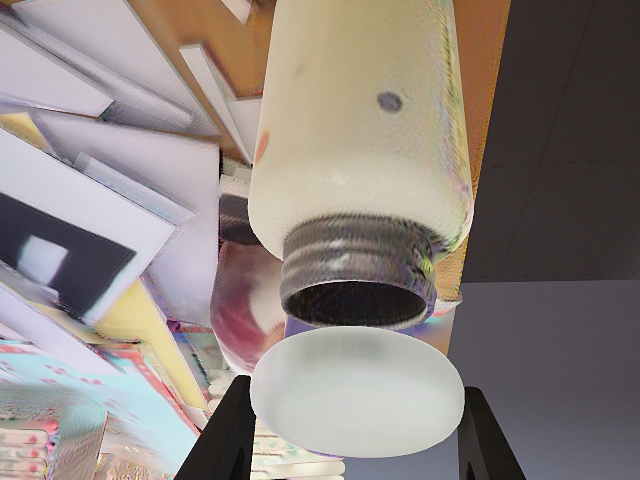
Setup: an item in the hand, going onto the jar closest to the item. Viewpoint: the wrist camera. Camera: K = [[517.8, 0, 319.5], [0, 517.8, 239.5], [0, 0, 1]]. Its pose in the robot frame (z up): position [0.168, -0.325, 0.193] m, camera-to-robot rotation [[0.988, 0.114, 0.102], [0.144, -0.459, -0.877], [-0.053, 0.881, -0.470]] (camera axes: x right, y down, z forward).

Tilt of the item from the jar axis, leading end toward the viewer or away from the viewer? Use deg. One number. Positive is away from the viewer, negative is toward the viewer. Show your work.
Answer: If it were straight, the item would be seen about 76° from end-on
It's seen about 64° from end-on
Its rear end leans 76 - 64 = 12° toward the viewer, so its leading end points away from the viewer
Answer: 12
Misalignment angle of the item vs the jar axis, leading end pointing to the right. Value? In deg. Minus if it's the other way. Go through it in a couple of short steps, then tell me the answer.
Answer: Leading end at [356, 368]
10 mm back along its center line: [355, 408]
If it were straight, that would be at [355, 410]
The difference has a component of 0.5 px to the left
At about 4.21 px/mm, that's 0.5 / 4.21 = 0.1 mm
Its rear end leans asin(0.1 / 10) = 1° that way, so its leading end points to the right
Answer: 1
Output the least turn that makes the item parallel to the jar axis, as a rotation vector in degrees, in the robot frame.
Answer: [12, 3, 0]
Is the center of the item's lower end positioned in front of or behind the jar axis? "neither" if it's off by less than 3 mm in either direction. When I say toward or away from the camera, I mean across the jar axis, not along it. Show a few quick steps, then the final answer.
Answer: Leading end at [356, 368], jar at [357, 309]
Gap along the axis ≈ 24.6 mm
Pushed straight on, it lands at [358, 278]
Its miss has a component of 30.4 px toward the viewer
Scale that way ≈ 1.3 px/mm
Offset = 30.4 / 1.3 = 23.4 mm
Answer: In front
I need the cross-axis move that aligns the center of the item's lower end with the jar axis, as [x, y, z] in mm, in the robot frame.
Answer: [4.5, -22.9, 0.0]
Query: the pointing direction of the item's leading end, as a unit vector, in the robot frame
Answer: [0.05, -0.20, -0.98]
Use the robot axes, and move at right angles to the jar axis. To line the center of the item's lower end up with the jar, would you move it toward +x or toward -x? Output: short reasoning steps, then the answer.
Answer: Move to the right ≈ -0.2 mm, along [0.98, 0.20, 0.00]
Move away from the viewer ≈ 23.4 mm, along [0.20, -0.98, 0.00]
x: -0.2 × 0.98 + 23.4 × 0.2 = 4.5 mm
Answer: +x
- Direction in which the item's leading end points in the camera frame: [0.08, -0.76, 0.64]
